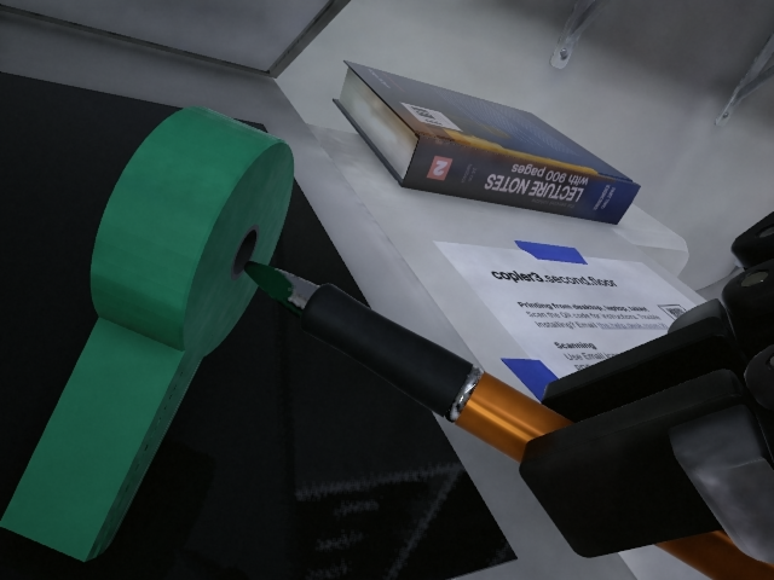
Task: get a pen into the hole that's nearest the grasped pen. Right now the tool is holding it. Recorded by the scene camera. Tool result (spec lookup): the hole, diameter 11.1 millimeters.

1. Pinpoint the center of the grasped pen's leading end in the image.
(247, 265)

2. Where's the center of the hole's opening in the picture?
(245, 252)

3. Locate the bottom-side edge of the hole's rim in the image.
(235, 275)

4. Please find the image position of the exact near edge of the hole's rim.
(238, 249)

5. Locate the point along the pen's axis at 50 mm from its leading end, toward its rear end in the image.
(445, 382)

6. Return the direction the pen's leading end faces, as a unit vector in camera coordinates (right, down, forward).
[-0.85, -0.48, 0.21]

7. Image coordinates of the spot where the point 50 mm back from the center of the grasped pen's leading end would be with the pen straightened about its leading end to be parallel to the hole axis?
(456, 353)

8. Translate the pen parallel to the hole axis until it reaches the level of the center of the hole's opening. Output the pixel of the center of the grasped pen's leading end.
(237, 261)

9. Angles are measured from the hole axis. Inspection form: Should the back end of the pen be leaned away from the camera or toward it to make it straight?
The back end should be leaned 11° away from the camera.

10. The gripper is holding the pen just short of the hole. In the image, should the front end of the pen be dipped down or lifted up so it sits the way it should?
down

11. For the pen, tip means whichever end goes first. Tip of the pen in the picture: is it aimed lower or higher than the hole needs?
higher

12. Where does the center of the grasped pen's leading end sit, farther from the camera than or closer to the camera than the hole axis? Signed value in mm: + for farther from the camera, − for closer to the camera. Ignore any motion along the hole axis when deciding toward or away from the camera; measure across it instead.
-3.2

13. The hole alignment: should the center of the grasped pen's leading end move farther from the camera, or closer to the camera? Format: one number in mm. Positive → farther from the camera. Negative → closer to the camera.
3.2
